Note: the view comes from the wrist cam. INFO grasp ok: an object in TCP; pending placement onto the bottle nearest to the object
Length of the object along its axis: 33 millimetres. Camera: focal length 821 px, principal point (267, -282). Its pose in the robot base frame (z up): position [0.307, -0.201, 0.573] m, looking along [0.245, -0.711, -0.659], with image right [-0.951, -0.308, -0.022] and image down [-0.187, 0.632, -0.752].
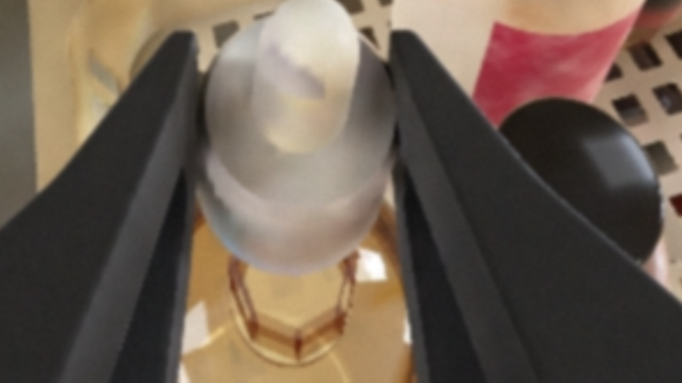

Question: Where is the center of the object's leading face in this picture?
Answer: (290, 164)
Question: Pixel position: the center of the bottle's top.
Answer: (292, 259)
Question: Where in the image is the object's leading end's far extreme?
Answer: (289, 69)
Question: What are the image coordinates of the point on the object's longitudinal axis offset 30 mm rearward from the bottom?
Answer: (291, 52)
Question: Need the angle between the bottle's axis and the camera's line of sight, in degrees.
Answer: 15°
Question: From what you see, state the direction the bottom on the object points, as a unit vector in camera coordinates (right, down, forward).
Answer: [0.02, 0.74, 0.67]
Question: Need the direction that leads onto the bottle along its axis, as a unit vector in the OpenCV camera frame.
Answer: [0.02, 0.75, 0.66]
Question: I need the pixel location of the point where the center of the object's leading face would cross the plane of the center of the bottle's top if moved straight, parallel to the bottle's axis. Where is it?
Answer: (291, 246)
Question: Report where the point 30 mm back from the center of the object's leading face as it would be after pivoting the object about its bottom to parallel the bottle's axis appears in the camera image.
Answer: (289, 49)
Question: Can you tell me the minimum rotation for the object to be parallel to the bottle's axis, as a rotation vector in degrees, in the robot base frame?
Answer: [0, 0, 0]
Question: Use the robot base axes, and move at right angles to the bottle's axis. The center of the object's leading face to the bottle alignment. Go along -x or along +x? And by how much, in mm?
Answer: -x, 0.6 mm
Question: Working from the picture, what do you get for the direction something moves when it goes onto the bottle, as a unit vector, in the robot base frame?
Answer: [0.00, 0.00, -1.00]
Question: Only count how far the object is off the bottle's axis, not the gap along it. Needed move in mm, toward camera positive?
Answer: 1.7 mm
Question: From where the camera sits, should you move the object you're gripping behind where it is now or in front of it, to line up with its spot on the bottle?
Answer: In front
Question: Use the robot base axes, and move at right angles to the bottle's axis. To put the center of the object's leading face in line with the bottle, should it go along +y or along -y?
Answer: +y
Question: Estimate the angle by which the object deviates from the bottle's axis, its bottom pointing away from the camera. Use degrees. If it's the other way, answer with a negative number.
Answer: 1
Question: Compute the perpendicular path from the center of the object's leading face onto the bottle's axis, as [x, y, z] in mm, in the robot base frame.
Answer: [-0.6, 1.6, 0.0]
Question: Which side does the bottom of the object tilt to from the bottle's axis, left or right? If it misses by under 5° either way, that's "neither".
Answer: neither
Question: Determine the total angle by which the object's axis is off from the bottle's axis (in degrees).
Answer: 1°
